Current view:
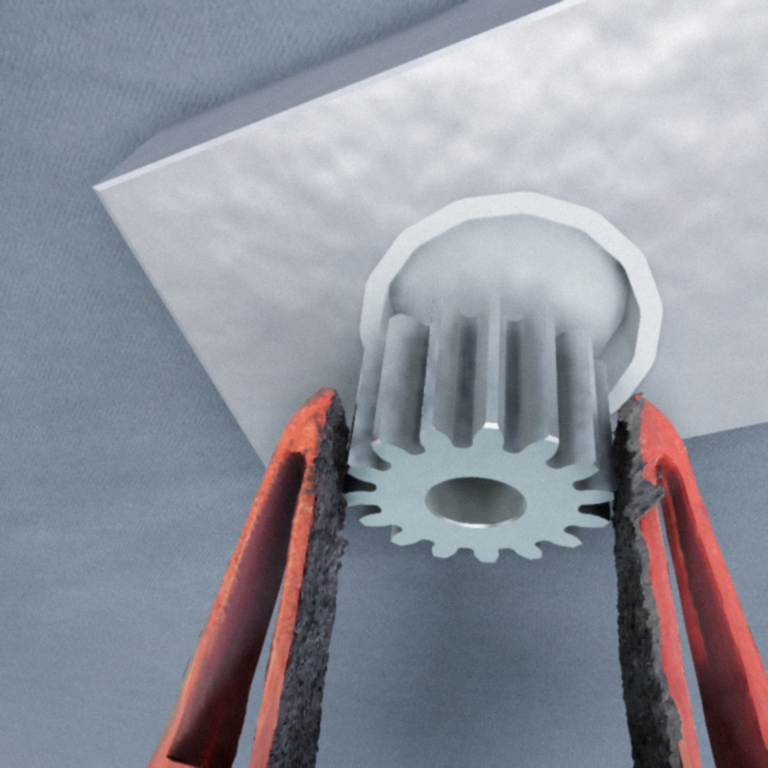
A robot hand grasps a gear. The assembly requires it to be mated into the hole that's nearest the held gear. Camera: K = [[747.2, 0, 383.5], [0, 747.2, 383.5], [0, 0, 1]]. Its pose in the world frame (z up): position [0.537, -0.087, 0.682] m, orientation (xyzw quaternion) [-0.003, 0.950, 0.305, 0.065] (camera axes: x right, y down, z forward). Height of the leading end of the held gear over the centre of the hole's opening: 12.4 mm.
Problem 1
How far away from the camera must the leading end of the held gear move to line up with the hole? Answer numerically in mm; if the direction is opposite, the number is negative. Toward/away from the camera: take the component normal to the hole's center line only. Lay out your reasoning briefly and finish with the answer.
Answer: Leading end at (480,377), hole at (506,334)
Gap along the axis ≈ 12.4 mm
Pushed straight in, it lands at (482,340)
Its miss has a component of 6.0 px away from the camera
Scale that way ≈ 4.5 px/mm
Offset = 6.0 / 4.5 = 1.3 mm
Final answer: -1.3
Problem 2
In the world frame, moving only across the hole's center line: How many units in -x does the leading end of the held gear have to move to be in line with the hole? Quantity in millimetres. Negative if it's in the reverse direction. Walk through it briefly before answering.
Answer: Move right ≈ 4.6 mm, along [-1.00, -0.04, 0.00]
Move away from the camera ≈ -1.3 mm, along [-0.04, 1.00, 0.00]
x: 4.6 × -1.0 + -1.3 × -0.04 = -4.5 mm
Final answer: 4.5
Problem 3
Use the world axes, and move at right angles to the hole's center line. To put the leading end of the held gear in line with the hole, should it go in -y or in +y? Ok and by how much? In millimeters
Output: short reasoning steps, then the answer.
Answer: Move right ≈ 4.6 mm, along [-1.00, -0.04, 0.00]
Move away from the camera ≈ -1.3 mm, along [-0.04, 1.00, 0.00]
y: 4.6 × -0.04 + -1.3 × 1.0 = -1.5 mm
Final answer: 1.5 mm -y
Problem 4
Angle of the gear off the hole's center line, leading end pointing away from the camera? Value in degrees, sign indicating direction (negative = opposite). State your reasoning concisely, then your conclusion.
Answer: If it were straight, the gear would be seen about 35° from end-on
It's seen about 51° from end-on
Its rear end leans 51 - 35 = 16° away from the camera, so its leading end points toward the camera
Final answer: -16
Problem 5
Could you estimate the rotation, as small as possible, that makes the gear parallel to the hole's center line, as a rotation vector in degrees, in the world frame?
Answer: [16, 0, 0]
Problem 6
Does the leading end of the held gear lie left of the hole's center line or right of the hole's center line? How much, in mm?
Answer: 4.6 mm left
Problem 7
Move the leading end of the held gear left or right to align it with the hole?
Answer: Right
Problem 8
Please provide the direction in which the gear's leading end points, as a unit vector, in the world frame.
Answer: [0.00, -0.28, -0.96]
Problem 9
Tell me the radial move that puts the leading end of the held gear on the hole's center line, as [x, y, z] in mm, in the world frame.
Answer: [-4.5, -1.5, 0.0]
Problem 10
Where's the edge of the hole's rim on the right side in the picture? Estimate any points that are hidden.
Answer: (639,334)
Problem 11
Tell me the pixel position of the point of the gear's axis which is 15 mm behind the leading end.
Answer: (477,448)
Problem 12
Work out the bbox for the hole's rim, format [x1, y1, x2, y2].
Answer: [379, 214, 639, 433]
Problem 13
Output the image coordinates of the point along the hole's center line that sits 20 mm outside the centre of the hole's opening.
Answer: (507,397)
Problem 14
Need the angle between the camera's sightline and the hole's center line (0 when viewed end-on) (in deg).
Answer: 32
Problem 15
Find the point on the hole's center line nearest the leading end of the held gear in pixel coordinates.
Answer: (506,371)
